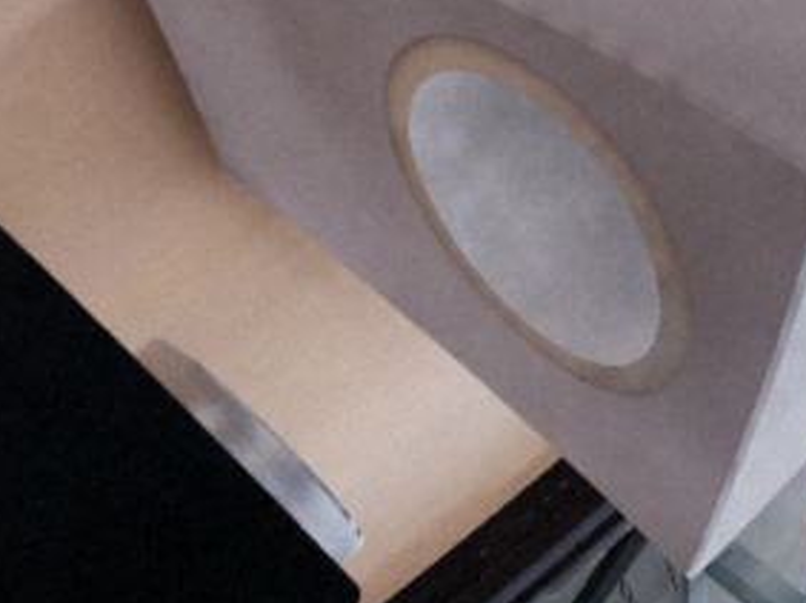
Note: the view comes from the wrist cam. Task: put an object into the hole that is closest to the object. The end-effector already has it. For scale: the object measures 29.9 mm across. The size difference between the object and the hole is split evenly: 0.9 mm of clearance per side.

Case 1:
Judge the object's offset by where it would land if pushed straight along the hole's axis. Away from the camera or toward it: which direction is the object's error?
Away from the camera.
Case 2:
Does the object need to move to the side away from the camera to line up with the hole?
No
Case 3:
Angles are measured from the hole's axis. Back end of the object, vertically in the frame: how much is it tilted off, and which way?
8°, down
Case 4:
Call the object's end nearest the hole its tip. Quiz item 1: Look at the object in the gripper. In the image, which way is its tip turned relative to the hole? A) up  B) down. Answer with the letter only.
A
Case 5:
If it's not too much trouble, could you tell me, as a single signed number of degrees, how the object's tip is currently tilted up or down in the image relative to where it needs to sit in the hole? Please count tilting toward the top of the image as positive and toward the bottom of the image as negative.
+8°
